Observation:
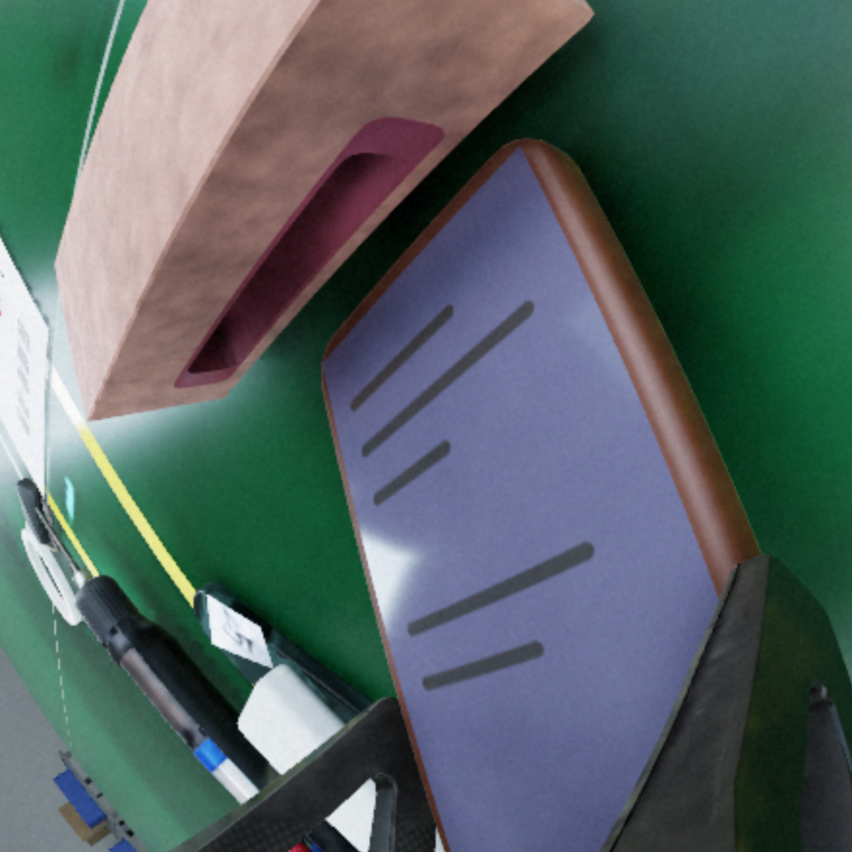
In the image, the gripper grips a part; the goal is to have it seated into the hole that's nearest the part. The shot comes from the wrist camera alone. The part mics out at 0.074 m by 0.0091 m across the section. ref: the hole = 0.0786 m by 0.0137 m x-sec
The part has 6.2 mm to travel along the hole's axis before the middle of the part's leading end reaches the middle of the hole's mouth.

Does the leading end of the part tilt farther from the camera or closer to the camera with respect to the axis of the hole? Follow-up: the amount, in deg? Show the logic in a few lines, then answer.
If it were straight, the part would be seen about 66° from end-on
It's seen about 52° from end-on
Its back end leans 66 - 52 = 14° closer to the camera, so its leading end points farther from the camera
=> 14° farther
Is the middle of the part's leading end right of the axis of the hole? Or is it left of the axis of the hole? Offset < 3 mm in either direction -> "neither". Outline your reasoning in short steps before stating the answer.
Leading end at (417, 254), hole at (275, 284)
Gap along the axis ≈ 6.2 mm
Pushed straight in, it lands at (406, 228)
Its miss has a component of 142.5 px right
Scale that way ≈ 5.1 px/mm
Offset = 142.5 / 5.1 = 27.9 mm
=> right
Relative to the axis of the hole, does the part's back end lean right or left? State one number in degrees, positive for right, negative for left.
-6
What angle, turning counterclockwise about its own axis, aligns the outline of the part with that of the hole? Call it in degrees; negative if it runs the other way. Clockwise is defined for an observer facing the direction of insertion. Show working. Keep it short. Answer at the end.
Across its leading end, its midline runs from (338, 344) to (525, 139)
Matched to the hole, that would run from (339, 345) to (524, 138)
So it's rolled about 1° clockwise
=> 1
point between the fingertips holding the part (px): (548, 672)
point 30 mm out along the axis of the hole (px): (326, 423)
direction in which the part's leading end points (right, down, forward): [-0.28, -0.87, 0.41]
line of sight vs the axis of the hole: 64°
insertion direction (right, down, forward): [-0.39, -0.90, 0.18]
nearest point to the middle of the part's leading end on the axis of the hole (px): (285, 311)
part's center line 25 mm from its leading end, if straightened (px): (468, 370)
